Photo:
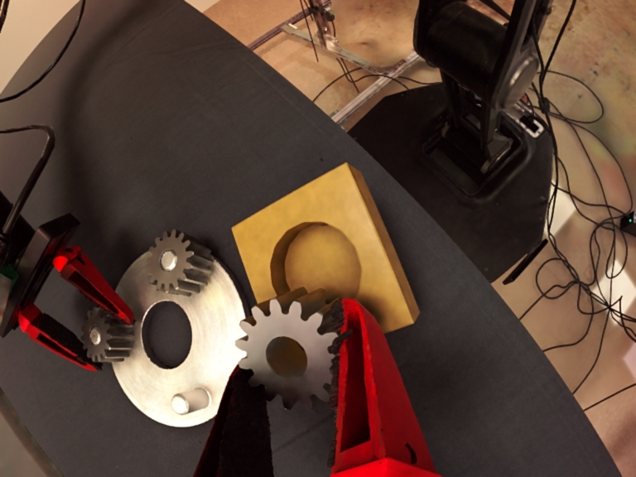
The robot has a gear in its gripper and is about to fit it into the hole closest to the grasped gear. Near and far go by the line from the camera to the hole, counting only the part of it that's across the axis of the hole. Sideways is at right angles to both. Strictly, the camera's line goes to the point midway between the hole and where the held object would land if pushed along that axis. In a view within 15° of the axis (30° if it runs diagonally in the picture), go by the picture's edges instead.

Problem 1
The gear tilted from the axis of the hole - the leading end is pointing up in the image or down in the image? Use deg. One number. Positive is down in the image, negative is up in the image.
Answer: -3.1
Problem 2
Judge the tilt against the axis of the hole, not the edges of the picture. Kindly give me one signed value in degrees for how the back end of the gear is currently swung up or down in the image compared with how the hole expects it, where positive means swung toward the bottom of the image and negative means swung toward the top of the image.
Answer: +3.1°
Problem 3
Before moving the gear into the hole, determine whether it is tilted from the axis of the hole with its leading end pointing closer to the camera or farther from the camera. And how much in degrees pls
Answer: farther, 3.9°
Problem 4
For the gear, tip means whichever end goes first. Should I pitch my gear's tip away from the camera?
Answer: No.
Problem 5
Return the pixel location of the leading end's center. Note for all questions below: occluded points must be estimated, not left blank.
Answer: [312, 336]
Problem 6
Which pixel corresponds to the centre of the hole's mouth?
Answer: [312, 271]
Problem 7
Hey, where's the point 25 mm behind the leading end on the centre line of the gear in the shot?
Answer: [286, 357]
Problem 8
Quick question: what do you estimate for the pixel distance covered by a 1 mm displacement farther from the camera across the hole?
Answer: 2.1
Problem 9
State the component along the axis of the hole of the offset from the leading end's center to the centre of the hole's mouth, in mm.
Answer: 9.6 mm
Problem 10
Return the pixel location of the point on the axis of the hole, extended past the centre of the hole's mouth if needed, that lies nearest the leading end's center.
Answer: [302, 273]
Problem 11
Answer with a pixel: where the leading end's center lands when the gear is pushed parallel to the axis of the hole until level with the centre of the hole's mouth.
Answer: [321, 331]
